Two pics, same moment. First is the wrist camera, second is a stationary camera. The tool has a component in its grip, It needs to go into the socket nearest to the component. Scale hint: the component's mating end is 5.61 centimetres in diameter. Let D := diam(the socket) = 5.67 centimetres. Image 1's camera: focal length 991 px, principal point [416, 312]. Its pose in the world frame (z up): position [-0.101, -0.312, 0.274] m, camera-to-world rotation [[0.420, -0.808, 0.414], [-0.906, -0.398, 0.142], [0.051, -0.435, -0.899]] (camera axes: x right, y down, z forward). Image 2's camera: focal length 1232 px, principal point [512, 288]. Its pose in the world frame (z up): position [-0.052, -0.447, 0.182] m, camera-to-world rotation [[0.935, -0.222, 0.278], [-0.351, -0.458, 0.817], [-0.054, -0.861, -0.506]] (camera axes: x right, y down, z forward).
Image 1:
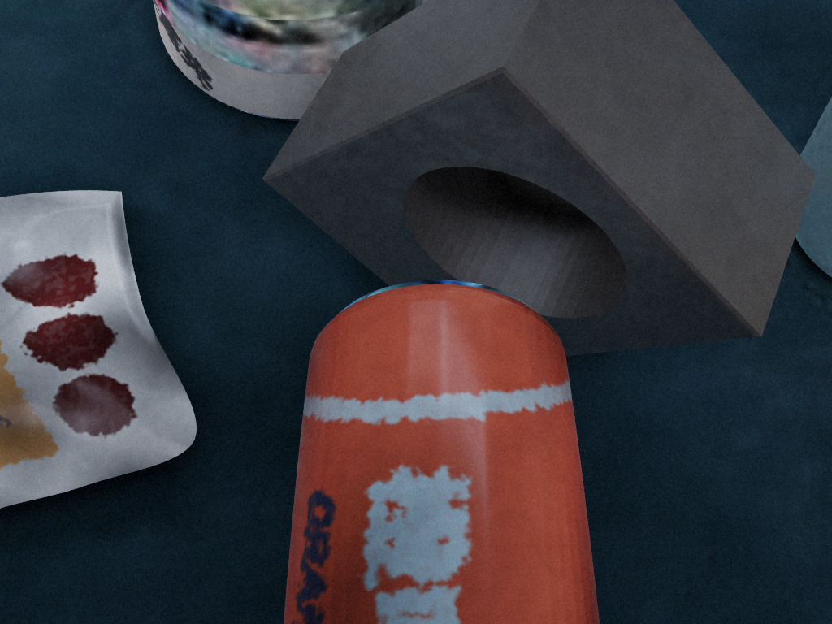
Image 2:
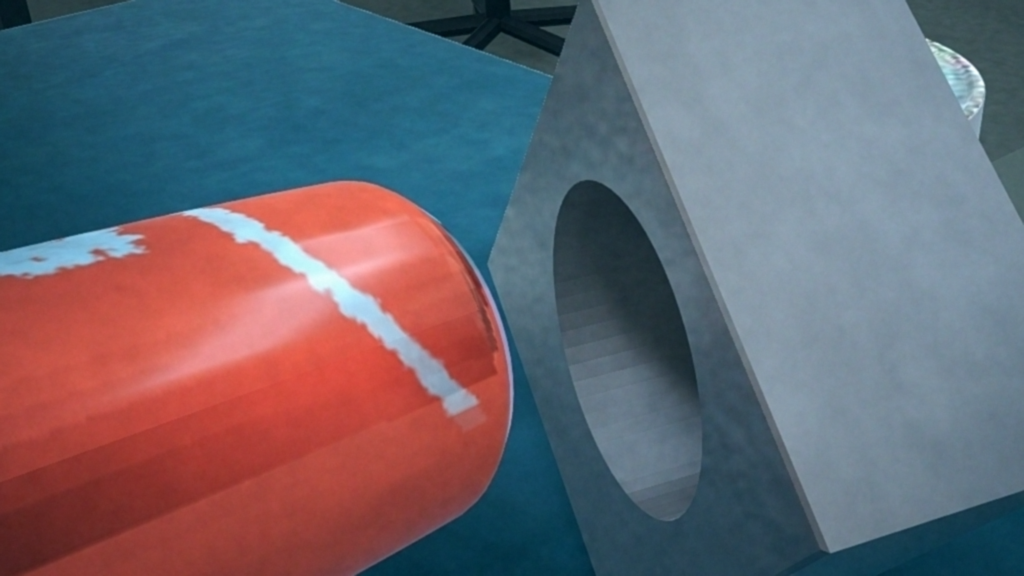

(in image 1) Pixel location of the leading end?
[437, 345]
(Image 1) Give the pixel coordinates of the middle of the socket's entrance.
[511, 247]
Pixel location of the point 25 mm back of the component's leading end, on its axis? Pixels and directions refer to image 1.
[438, 449]
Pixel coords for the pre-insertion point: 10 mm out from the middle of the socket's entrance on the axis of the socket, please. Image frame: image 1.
[495, 281]
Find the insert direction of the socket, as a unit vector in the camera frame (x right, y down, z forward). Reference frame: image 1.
[0.42, -0.81, 0.41]
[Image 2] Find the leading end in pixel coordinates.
[404, 345]
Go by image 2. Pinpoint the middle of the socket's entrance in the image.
[619, 350]
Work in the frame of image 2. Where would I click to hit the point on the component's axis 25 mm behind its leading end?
[270, 395]
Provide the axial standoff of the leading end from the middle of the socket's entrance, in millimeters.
34.4
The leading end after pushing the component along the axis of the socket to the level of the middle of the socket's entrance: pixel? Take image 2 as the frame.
[606, 296]
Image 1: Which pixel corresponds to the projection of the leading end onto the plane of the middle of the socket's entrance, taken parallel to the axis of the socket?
[498, 223]
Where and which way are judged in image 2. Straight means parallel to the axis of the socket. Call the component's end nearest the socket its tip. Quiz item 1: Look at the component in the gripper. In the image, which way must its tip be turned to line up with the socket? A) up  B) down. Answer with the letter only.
B
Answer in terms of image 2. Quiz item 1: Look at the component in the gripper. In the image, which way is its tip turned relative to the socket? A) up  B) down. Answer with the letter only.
A
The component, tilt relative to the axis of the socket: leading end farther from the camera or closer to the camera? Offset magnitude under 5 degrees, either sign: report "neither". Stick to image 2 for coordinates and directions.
Farther
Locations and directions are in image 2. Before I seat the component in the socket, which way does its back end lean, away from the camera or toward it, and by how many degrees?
Toward the camera, by 25 degrees.
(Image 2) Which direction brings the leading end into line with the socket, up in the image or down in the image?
Down
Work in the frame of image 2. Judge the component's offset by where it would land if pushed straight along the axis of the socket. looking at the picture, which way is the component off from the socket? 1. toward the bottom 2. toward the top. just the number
2
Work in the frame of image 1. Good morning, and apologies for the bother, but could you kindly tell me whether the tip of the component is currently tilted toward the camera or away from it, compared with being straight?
Away
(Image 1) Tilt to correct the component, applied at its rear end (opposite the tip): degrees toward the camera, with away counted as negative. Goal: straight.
-13°
